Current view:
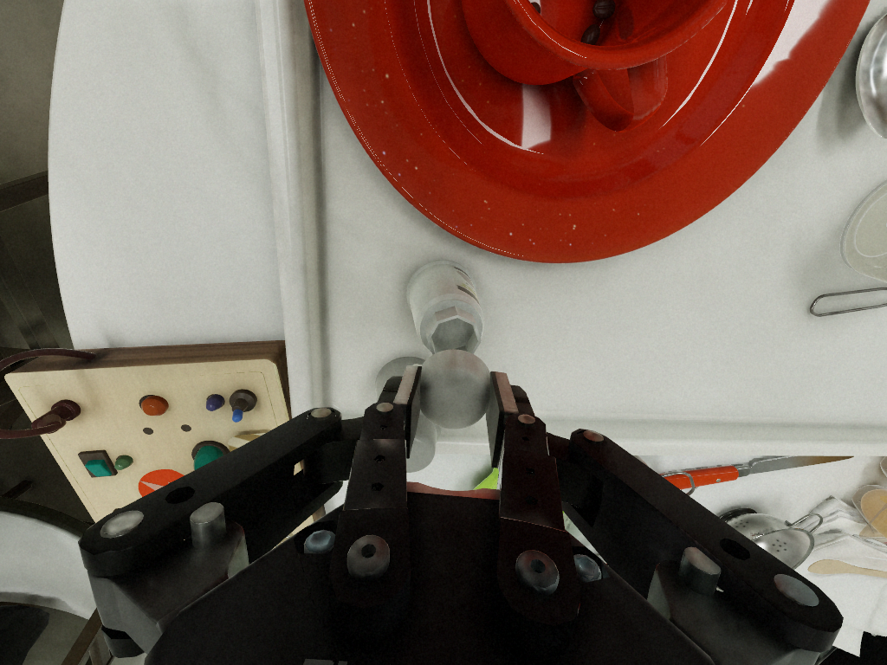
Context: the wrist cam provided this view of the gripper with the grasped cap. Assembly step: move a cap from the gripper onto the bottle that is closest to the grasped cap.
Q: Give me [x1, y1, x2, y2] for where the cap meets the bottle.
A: [350, 240, 530, 420]
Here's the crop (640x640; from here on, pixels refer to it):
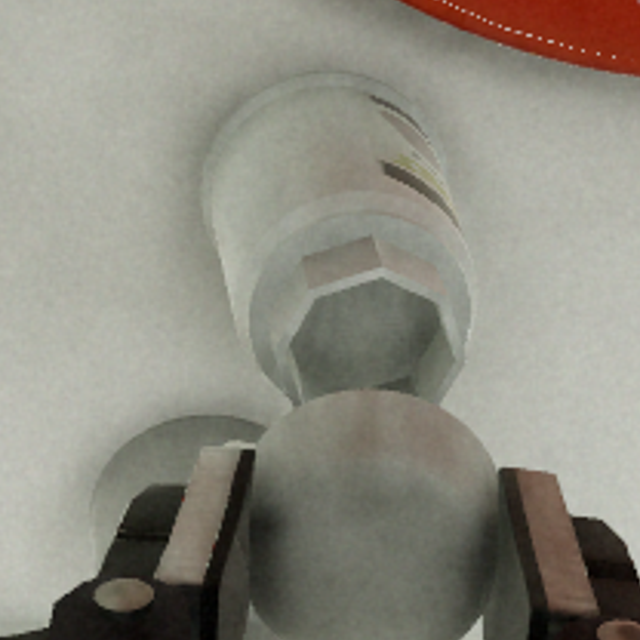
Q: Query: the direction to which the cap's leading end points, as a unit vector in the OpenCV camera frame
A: [0.05, -0.41, 0.91]
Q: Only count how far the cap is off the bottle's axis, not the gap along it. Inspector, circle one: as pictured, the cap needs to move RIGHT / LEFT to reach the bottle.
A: Right
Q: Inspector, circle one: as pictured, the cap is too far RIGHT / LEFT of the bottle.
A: Left
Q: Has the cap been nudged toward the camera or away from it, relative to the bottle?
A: Away from it
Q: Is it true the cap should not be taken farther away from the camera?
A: Yes
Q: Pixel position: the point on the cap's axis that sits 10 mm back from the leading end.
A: (368, 553)
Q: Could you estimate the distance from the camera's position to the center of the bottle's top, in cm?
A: 17.5 cm
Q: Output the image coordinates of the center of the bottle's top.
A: (370, 356)
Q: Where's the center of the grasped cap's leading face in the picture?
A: (370, 507)
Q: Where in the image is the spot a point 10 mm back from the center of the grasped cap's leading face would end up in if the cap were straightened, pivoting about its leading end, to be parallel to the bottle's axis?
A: (381, 555)
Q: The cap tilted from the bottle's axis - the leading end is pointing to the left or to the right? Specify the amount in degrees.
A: 8° right
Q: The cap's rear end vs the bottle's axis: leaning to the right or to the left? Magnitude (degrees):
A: 8° left
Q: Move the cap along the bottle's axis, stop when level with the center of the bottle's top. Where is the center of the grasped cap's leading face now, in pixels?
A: (349, 413)
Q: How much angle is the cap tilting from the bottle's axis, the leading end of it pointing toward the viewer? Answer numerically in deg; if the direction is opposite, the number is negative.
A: -4
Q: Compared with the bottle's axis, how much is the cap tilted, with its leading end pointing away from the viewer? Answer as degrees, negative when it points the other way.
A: 4
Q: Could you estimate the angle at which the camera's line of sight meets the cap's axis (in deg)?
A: 32
